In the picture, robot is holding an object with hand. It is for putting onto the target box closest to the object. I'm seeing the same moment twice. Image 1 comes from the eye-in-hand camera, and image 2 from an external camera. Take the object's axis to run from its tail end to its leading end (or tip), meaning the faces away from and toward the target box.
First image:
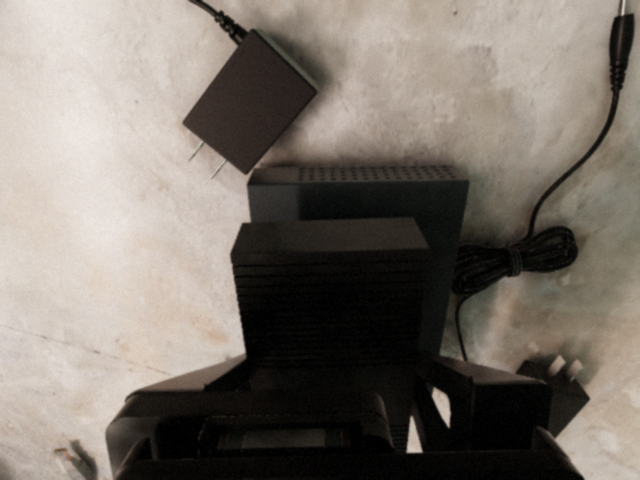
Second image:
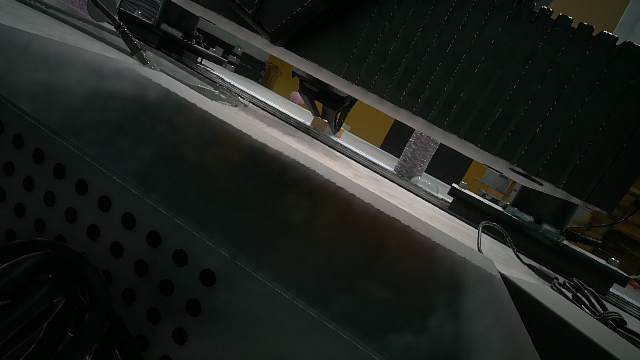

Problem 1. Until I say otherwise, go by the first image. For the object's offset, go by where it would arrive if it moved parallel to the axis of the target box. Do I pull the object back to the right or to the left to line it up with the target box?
right
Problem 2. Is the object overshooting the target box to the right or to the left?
left
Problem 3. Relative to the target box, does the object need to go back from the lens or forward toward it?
Back from the lens, 4.6 mm.
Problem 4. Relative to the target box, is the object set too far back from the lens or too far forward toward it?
Too far forward toward the lens, 4.6 mm.
